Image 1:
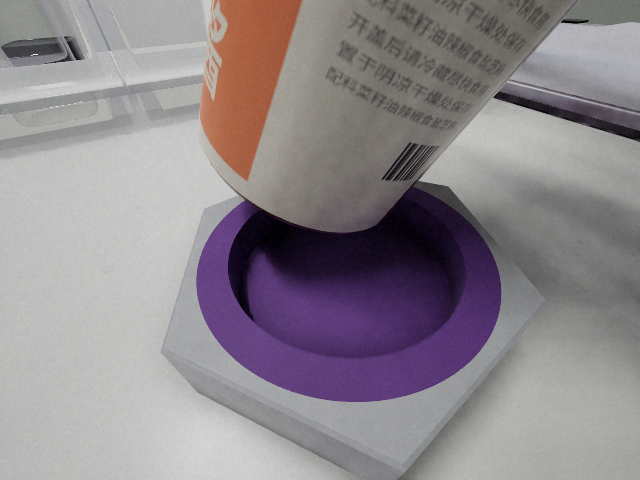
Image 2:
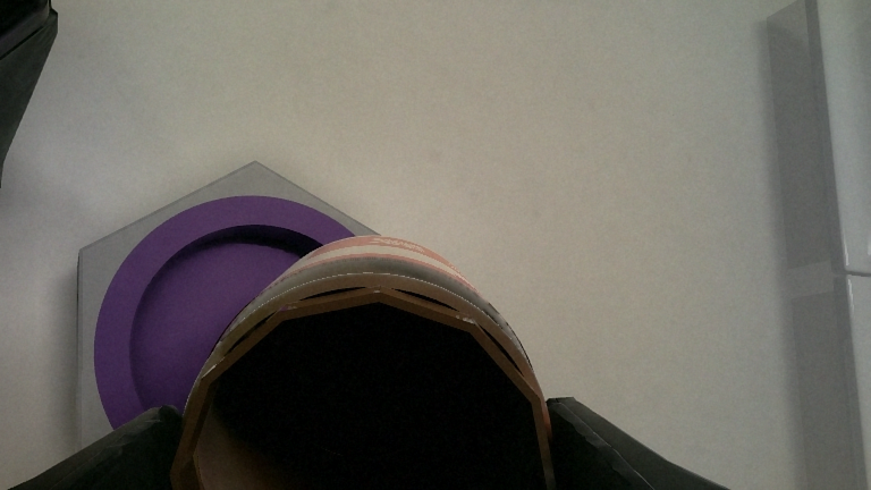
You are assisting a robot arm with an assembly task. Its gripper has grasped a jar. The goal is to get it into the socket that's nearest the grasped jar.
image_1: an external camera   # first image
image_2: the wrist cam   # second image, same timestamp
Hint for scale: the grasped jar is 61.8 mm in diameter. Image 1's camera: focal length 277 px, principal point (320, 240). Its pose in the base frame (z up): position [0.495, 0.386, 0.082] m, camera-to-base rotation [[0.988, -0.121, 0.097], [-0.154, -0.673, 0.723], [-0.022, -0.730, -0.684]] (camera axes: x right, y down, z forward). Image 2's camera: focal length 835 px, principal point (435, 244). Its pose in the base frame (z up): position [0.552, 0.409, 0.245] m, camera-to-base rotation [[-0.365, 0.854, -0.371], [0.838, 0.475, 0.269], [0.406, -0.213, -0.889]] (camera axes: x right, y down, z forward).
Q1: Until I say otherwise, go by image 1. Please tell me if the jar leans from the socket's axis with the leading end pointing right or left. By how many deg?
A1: Left, 25°

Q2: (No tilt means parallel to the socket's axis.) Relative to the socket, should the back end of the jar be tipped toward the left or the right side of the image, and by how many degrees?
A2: Toward the left side, 25 degrees

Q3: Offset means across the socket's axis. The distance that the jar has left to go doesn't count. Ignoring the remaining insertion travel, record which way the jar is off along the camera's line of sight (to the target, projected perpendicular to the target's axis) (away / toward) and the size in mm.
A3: Away, 23.0 mm

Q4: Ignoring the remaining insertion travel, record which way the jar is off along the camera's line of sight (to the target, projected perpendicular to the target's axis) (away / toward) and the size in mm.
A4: Away, 23.0 mm

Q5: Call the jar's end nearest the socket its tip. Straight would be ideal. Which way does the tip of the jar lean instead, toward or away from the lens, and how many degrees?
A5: Away from the lens, 8°

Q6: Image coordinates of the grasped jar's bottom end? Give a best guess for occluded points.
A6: (302, 162)

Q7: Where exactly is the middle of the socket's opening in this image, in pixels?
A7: (343, 245)

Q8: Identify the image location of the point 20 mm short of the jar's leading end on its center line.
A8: (330, 103)

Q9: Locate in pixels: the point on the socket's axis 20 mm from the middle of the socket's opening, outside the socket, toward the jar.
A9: (346, 186)

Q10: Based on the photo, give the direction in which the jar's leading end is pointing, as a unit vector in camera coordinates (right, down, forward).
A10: [-0.41, 0.58, 0.71]

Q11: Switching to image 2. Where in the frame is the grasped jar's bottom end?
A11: (373, 353)

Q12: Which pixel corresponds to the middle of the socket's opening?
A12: (262, 346)

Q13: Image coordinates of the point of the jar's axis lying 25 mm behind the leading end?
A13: (372, 374)

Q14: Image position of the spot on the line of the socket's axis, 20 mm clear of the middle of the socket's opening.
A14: (280, 337)

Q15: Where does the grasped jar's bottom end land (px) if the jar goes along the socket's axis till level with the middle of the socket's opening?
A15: (355, 358)

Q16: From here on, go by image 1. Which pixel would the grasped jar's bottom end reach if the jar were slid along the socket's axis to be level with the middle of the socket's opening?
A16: (305, 200)

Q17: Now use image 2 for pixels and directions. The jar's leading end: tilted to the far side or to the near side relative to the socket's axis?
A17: Far side

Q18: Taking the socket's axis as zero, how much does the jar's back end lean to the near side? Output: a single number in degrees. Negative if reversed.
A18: 25
